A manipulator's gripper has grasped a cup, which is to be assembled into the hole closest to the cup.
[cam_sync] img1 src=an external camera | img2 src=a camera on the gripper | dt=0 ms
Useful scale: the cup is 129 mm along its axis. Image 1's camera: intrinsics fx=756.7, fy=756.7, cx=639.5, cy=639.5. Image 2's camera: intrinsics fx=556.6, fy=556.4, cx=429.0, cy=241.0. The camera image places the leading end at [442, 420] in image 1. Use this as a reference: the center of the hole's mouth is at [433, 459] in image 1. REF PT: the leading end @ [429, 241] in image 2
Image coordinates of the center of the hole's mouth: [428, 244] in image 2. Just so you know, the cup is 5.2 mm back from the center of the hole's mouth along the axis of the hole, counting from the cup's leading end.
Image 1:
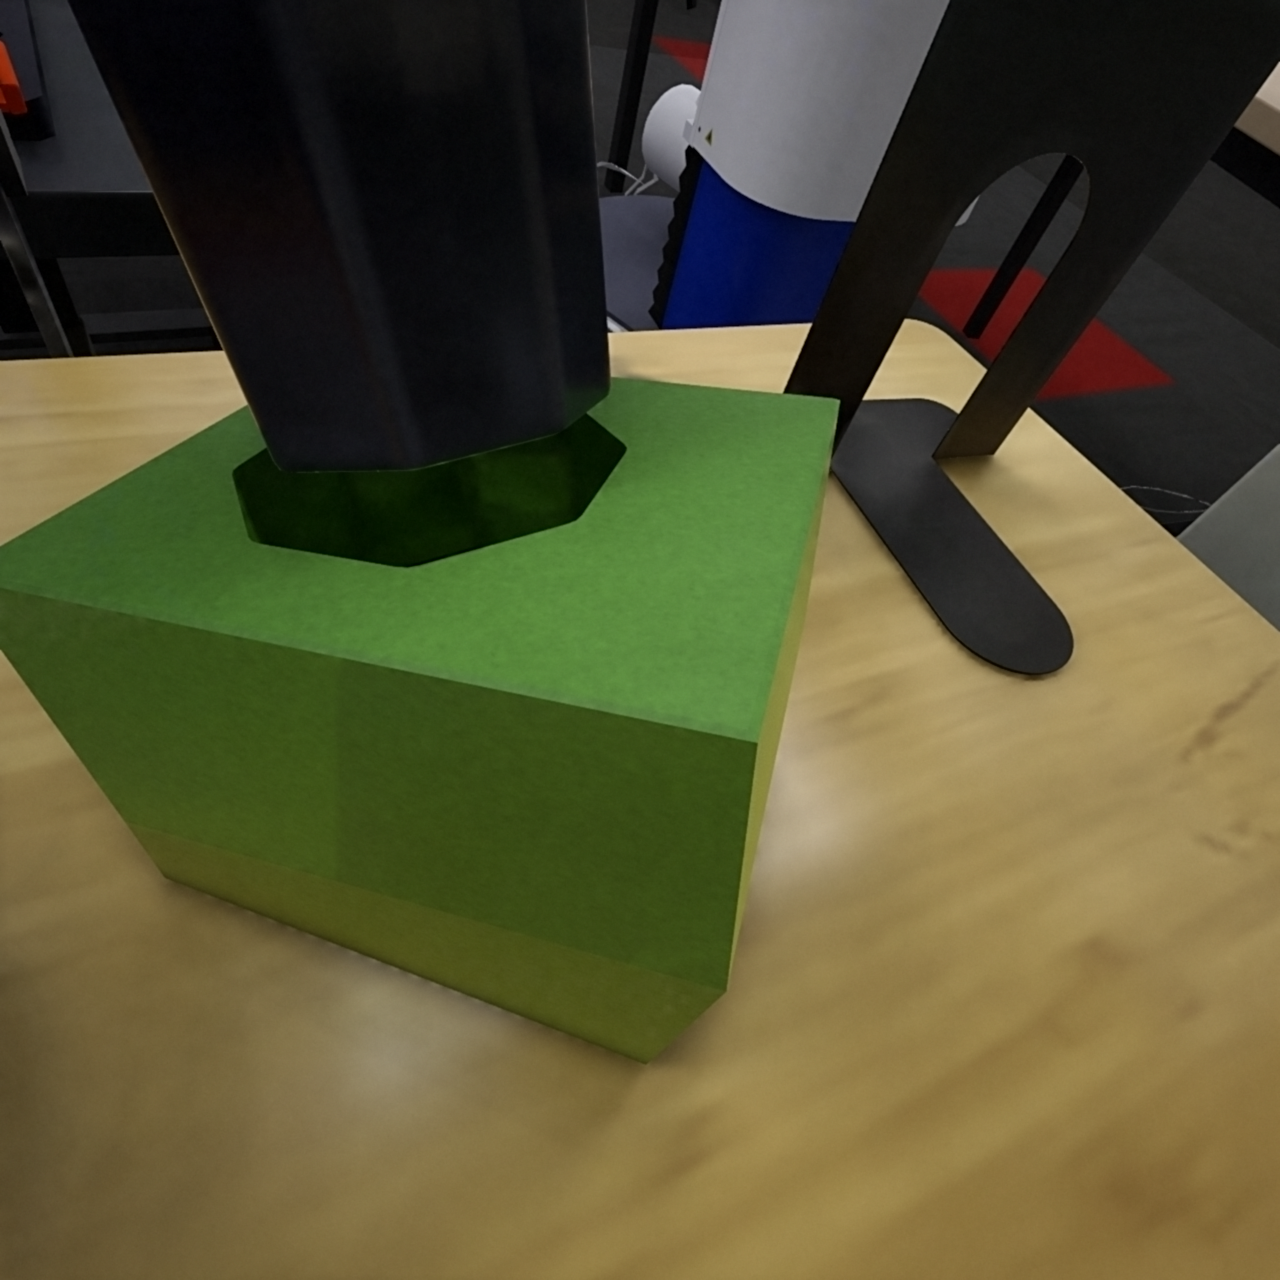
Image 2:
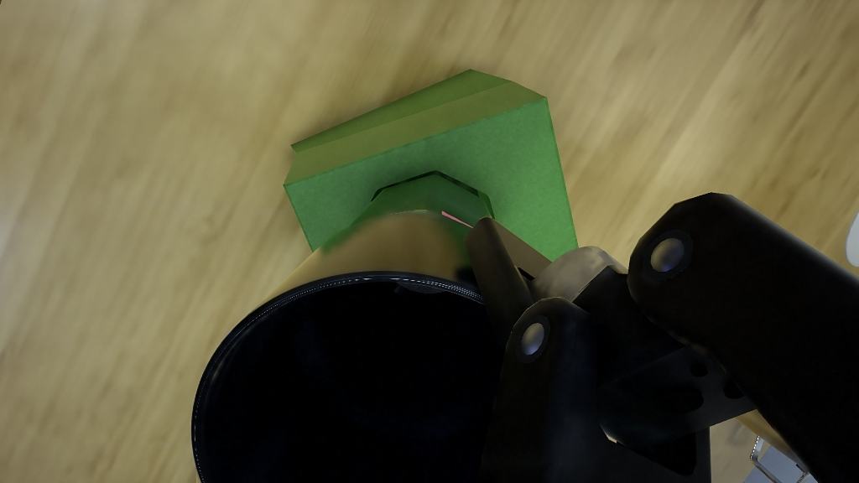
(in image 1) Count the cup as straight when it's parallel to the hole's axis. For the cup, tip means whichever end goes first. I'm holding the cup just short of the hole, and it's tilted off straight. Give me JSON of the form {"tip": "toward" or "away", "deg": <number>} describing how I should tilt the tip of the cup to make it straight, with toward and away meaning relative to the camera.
{"tip": "away", "deg": 10}
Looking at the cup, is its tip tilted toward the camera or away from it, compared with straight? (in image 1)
toward
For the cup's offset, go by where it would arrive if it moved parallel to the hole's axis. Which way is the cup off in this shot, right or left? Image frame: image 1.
It's off to the right.
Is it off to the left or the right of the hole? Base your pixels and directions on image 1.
right
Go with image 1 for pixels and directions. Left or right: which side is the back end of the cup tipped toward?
Left
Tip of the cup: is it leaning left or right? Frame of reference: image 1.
Right.
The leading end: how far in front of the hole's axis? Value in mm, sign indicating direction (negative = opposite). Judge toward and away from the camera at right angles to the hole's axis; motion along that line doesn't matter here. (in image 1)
-2.5
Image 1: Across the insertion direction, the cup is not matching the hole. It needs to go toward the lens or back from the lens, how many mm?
Toward the lens, 2.5 mm.
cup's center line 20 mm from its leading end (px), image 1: [408, 286]
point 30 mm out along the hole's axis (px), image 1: [393, 258]
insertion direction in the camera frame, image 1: [0.01, 0.77, 0.64]
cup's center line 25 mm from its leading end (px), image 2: [425, 263]
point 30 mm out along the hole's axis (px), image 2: [437, 275]
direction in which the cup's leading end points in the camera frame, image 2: [0.05, -0.32, 0.94]
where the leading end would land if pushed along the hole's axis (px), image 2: [427, 236]
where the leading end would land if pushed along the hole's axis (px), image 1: [447, 450]
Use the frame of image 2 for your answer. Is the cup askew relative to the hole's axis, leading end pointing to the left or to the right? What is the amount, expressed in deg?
right, 8°
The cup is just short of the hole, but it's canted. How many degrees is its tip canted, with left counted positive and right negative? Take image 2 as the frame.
-8°
